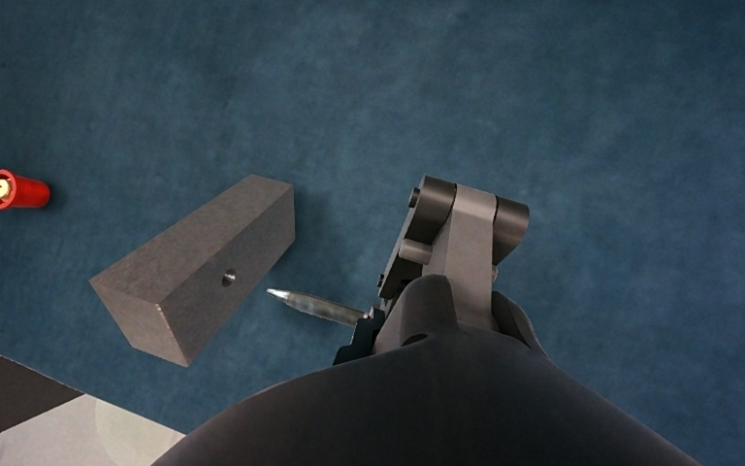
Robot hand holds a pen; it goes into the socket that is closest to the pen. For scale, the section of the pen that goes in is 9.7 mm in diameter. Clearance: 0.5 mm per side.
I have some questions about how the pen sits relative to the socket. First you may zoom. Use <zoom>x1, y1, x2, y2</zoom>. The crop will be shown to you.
<zoom>200, 210, 340, 350</zoom>
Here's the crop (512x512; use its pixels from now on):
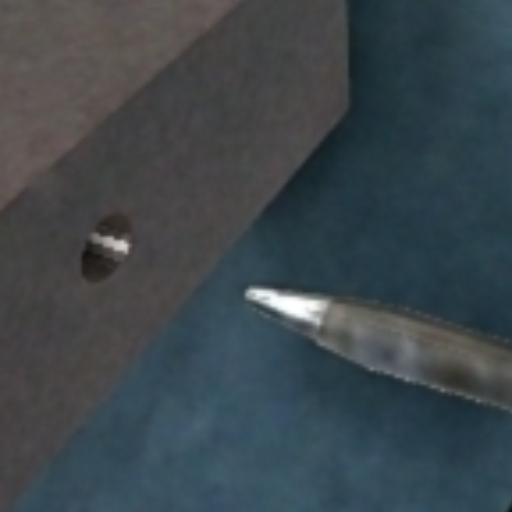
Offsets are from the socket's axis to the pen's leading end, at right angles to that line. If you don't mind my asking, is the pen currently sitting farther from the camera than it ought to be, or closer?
farther
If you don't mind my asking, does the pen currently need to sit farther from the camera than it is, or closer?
closer
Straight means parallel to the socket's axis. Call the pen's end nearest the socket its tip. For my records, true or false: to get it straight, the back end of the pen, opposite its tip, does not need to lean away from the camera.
True
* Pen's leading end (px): (248, 295)
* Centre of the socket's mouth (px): (106, 247)
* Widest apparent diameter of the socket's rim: 78 px
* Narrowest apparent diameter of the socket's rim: 40 px
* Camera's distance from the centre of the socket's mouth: 17.2 cm
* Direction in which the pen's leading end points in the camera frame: [-0.96, -0.29, 0.03]
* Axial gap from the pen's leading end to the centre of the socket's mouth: 19 mm
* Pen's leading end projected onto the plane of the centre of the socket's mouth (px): (136, 259)
